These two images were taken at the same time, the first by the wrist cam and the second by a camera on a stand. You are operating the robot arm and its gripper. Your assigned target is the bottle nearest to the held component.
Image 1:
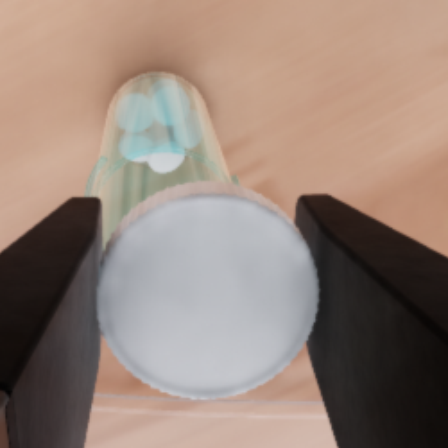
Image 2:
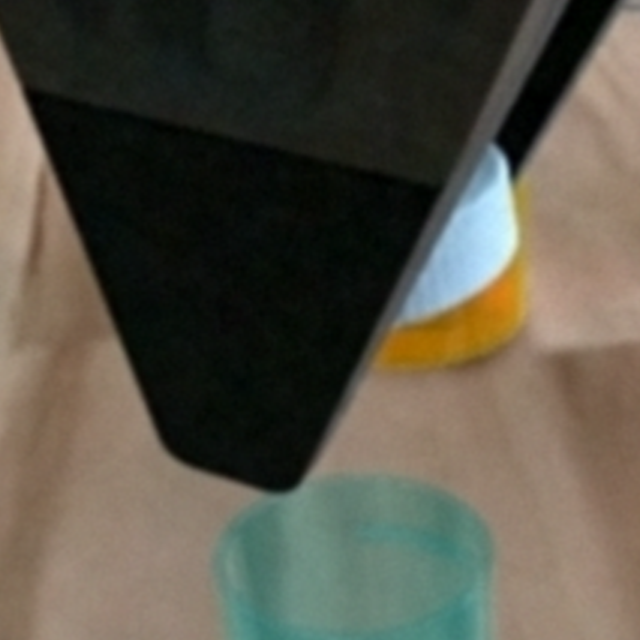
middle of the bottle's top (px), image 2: [352, 551]
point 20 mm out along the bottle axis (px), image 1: [167, 275]
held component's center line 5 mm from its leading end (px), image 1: [207, 297]

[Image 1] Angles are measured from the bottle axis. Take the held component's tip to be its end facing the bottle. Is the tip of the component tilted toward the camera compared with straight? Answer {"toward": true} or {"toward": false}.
{"toward": false}
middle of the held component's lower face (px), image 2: [347, 262]
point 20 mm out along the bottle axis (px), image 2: [336, 335]
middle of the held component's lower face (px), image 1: [205, 283]
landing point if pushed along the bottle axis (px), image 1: [194, 214]
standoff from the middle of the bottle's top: 24.0 mm
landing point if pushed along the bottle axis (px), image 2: [365, 519]
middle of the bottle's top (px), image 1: [164, 219]

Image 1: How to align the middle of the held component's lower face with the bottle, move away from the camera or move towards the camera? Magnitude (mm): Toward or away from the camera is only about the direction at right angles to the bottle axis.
away, 0.2 mm

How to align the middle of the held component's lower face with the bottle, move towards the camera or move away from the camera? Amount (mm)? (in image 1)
away, 0.2 mm
